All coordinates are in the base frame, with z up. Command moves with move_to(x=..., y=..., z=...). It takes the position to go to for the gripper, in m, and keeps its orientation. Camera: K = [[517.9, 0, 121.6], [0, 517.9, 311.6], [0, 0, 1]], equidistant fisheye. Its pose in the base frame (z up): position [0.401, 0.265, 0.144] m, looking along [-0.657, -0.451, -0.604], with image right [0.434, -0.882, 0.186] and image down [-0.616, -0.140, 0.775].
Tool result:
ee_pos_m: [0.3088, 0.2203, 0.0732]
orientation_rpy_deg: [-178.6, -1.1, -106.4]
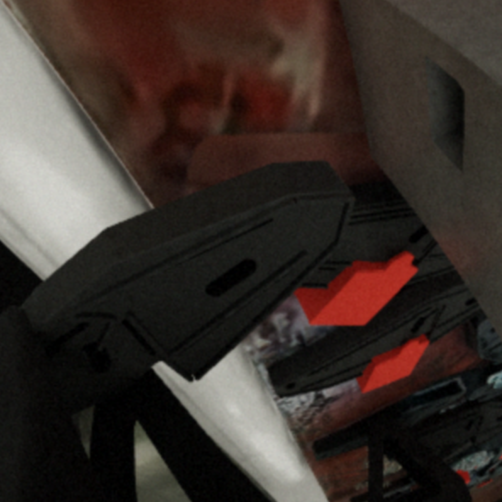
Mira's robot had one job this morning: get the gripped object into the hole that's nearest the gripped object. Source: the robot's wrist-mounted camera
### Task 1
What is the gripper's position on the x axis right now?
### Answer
0.3088
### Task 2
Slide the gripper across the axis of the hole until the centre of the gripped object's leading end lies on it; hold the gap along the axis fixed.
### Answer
move_to(x=0.3099, y=0.2218, z=0.0711)
